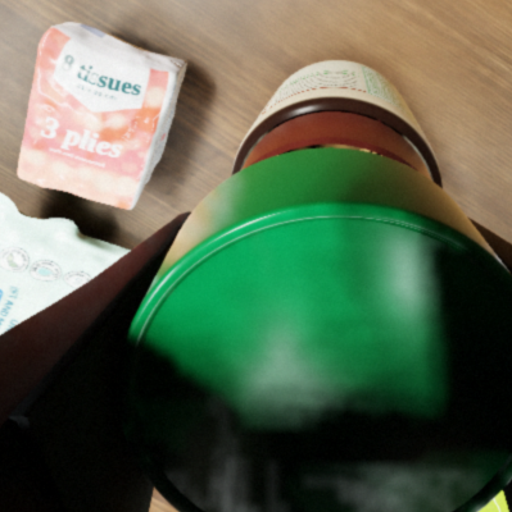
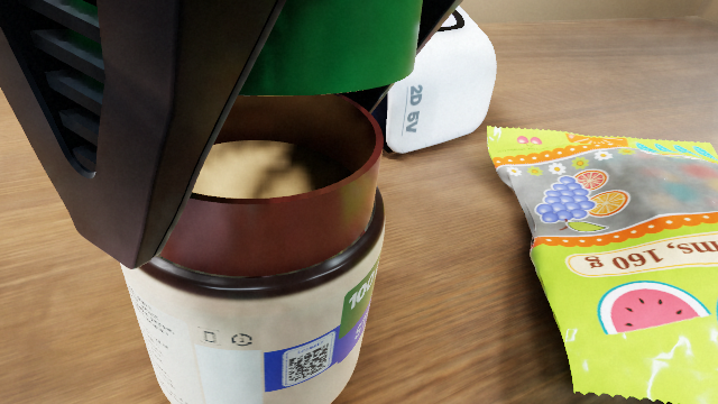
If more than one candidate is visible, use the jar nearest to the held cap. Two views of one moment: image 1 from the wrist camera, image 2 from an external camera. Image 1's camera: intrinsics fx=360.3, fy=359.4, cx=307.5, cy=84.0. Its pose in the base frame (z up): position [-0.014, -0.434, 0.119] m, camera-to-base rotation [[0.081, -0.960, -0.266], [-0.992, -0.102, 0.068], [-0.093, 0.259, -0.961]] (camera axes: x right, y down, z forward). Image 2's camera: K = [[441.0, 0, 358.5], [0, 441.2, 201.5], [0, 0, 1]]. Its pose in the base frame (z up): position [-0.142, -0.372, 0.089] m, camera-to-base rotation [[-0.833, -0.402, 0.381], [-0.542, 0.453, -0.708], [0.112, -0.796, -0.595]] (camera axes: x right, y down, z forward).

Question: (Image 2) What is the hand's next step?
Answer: Tilt the held cap's back end 8 degrees to the near side, pivoting on its leading end. Shift the held cap 0.6 mm right. Then push it straight on.
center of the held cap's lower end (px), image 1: (326, 300)
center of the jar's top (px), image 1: (331, 244)
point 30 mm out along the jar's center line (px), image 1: (326, 361)
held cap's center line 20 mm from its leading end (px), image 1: (335, 400)
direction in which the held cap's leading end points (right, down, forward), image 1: [-0.02, -0.18, 0.98]
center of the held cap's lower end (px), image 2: (249, 48)
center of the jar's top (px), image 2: (255, 125)
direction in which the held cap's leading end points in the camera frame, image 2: [-0.09, 0.87, 0.48]
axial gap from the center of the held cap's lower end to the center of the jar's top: 17.5 mm
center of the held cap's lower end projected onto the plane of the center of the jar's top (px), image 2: (252, 126)
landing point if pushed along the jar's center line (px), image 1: (329, 243)
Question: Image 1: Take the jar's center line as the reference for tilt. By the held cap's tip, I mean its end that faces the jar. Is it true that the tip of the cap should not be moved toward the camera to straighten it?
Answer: No
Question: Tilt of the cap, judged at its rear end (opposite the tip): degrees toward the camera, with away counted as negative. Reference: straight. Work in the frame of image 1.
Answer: 5°
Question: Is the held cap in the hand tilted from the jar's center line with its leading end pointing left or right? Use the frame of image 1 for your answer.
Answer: left
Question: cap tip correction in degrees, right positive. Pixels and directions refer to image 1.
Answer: 6
